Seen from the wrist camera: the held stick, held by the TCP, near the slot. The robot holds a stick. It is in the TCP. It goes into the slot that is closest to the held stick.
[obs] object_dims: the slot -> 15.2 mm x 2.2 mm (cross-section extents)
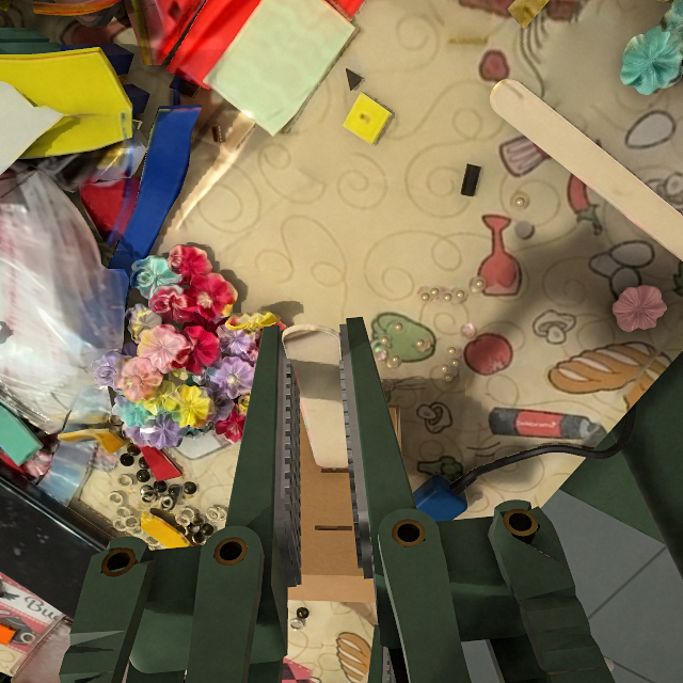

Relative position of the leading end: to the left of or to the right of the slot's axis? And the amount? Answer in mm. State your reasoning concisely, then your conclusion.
Leading end at [333, 466], slot at [338, 470]
Gap along the axis ≈ 0.2 mm
Pushed straight in, it lands at [333, 466]
Its miss has a component of 3.6 px to the left
Scale that way ≈ 2.33 px/mm
Offset = 3.6 / 2.33 = 1.5 mm
So: 1.5 mm left
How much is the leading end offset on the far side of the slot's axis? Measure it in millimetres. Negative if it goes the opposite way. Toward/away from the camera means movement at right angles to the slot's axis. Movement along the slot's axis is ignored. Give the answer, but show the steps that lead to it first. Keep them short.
Leading end at [333, 466], slot at [338, 470]
Gap along the axis ≈ 0.2 mm
Pushed straight in, it lands at [333, 466]
Its miss has a component of 4.8 px further from the camera
Scale that way ≈ 1.99 px/mm
Offset = 4.8 / 1.99 = 2.4 mm
So: 2.4
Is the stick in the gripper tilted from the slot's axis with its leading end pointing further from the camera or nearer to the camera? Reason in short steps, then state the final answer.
Leading end at [333, 466]
50 mm back along its center line: [327, 433]
If it were straight, that would be at [319, 393]
The difference has a component of 35.5 px nearer to the camera
At about 2.16 px/mm, that's 35.5 / 2.16 = 16.4 mm
Its rear end leans asin(16.4 / 50) = 19° that way, so its leading end points further from the camera
So: further
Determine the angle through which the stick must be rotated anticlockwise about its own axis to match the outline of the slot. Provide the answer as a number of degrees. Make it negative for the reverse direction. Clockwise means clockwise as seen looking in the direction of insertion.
-1
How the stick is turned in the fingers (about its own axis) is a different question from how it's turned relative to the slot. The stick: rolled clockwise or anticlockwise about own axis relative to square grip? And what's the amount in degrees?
6° clockwise
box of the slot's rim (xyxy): [320, 468, 356, 472]
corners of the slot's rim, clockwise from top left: [321, 468], [356, 468], [355, 472], [320, 472]
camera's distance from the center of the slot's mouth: 28.2 cm
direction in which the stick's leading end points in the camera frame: [0.03, 0.42, 0.91]
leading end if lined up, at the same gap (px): [338, 470]
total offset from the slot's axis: 2.9 mm
